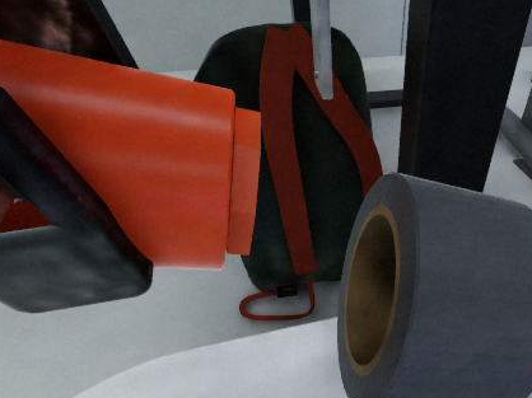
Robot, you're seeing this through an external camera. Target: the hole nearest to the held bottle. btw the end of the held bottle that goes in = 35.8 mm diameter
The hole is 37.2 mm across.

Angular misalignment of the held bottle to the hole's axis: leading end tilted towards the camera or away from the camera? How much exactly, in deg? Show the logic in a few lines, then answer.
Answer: If it were straight, the held bottle would be seen about 90° from end-on
It's seen about 87° from end-on
Its rear end leans 90 - 87 = 3° towards the camera, so its leading end points away from the camera
Final answer: away, 3°
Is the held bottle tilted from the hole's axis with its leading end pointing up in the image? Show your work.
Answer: Leading end at (253, 186)
20 mm back along its center line: (139, 171)
If it were straight, that would be at (141, 164)
The difference has a component of 7.1 px down in the image
At about 5.32 px/mm, that's 7.1 / 5.32 = 1.3 mm
Its rear end leans asin(1.3 / 20) = 4° that way, so its leading end points up in the image
Final answer: yes
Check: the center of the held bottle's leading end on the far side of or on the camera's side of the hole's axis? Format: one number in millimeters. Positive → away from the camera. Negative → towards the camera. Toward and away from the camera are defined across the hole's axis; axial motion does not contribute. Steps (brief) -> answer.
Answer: Leading end at (253, 186), hole at (367, 288)
Gap along the axis ≈ 29.5 mm
Pushed straight in, it lands at (385, 212)
Its miss has a component of 6.7 px towards the camera
Scale that way ≈ 1.28 px/mm
Offset = 6.7 / 1.28 = 5.2 mm
Final answer: -5.2
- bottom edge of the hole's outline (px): (355, 362)
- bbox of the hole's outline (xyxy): [346, 214, 395, 365]
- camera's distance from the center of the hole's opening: 10.0 cm
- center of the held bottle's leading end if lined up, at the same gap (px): (240, 273)
